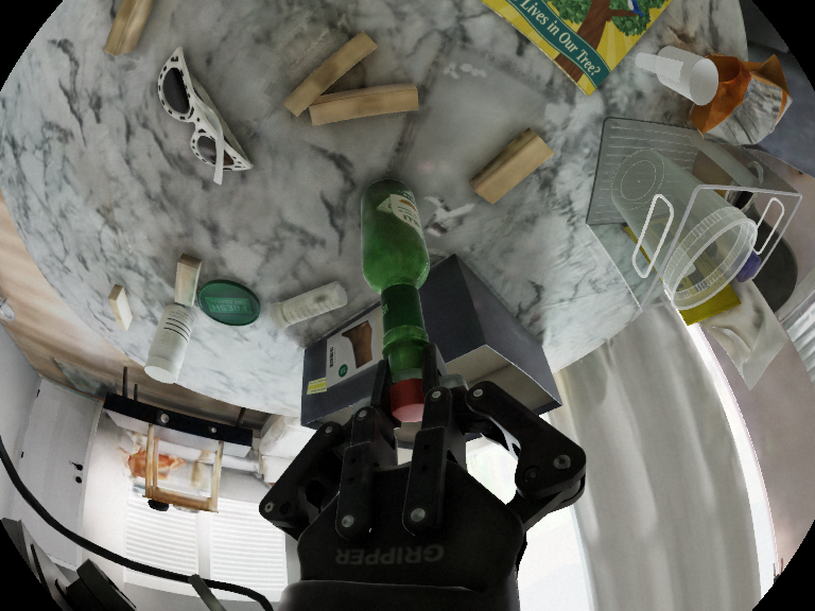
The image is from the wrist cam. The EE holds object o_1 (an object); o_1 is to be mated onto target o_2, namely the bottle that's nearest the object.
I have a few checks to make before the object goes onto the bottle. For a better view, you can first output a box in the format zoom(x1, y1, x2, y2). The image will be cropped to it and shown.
zoom(350, 330, 460, 440)
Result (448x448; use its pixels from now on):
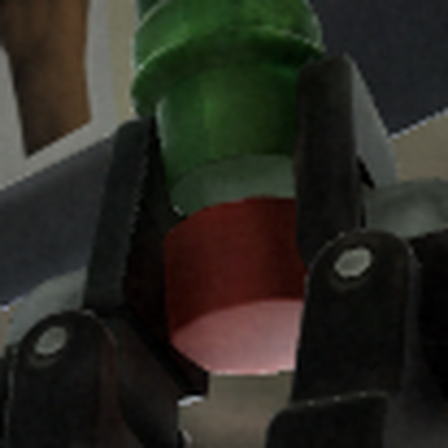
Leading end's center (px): [254, 239]
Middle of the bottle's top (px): [245, 190]
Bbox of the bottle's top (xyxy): [168, 154, 323, 223]
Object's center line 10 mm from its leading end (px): [262, 308]
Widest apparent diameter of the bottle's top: 156 px
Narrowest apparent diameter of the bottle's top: 67 px
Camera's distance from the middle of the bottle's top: 17.2 cm
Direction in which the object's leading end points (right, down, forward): [-0.09, -0.72, 0.69]
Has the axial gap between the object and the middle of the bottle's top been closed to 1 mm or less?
No
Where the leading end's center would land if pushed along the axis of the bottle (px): [248, 192]
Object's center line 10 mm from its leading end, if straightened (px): [263, 310]
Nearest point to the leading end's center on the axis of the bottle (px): [251, 238]
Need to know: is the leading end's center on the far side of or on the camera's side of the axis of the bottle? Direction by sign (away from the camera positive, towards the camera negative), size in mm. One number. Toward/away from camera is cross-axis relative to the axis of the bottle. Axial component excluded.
1
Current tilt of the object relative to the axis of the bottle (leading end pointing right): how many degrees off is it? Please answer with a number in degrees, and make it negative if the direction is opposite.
1
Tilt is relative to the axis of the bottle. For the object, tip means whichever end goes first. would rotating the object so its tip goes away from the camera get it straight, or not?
no
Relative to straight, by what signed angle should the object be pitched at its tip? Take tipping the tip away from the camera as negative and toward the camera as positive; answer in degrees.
+5°
